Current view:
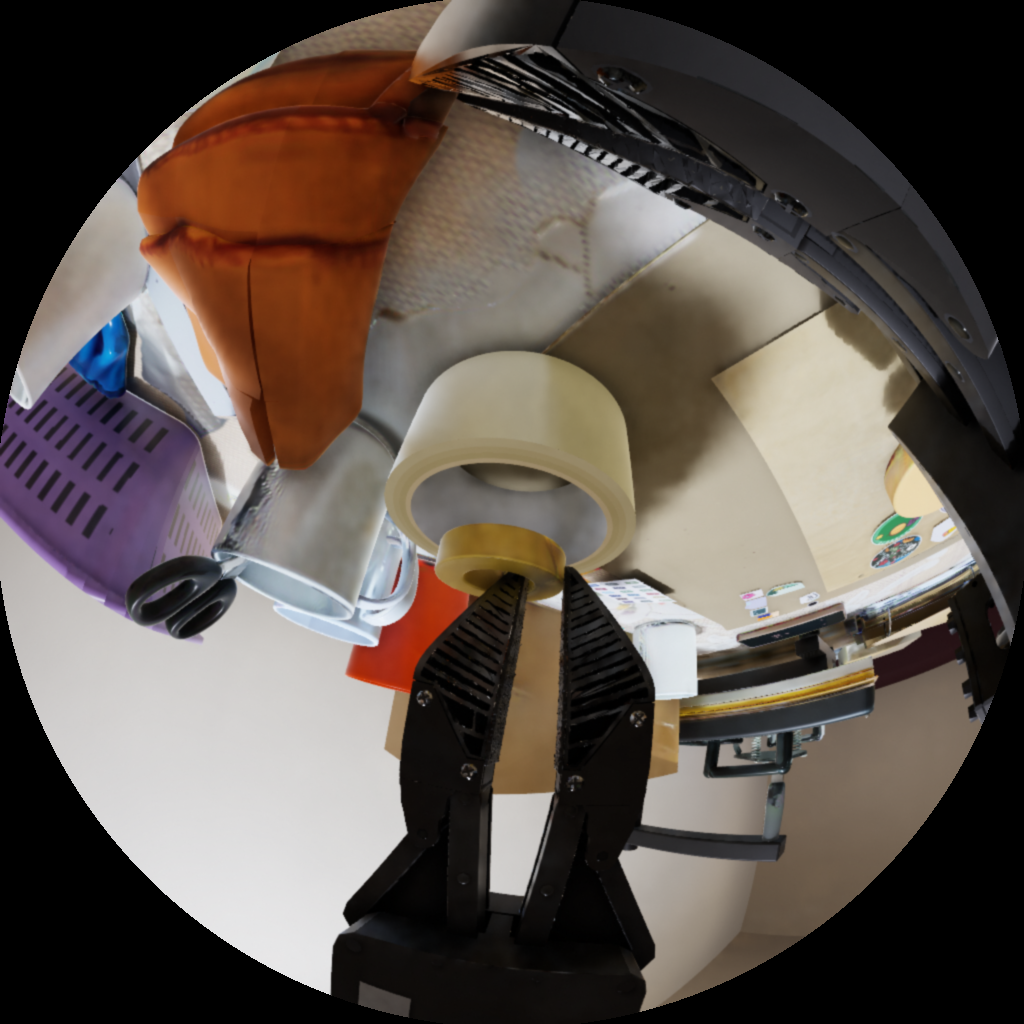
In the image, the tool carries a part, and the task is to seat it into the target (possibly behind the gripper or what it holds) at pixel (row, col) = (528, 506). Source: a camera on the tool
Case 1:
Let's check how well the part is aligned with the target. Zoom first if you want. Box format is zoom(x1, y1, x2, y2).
zoom(300, 340, 720, 760)
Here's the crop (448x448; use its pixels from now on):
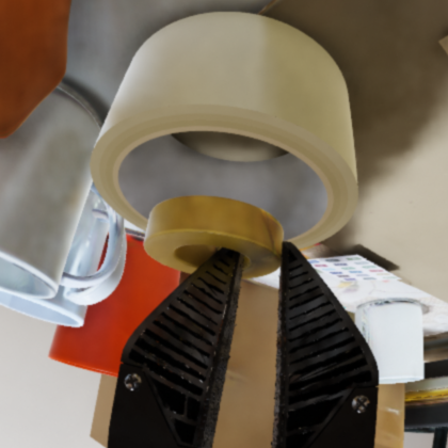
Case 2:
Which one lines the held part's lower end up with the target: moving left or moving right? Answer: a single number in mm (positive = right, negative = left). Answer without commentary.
0.3
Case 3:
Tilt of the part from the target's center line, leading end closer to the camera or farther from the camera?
Closer
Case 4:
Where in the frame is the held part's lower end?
(216, 227)
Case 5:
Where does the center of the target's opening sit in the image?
(220, 201)
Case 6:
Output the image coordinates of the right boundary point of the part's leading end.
(281, 235)
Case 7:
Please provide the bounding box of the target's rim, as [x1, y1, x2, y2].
[117, 131, 327, 245]
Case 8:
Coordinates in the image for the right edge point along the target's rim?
(323, 216)
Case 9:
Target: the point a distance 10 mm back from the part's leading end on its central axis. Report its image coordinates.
(212, 253)
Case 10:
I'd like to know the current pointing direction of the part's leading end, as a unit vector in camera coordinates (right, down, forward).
[0.12, -0.86, 0.50]
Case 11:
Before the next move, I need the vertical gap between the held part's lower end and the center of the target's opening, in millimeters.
9.7 mm
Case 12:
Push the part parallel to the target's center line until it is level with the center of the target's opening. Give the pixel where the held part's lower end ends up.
(219, 203)
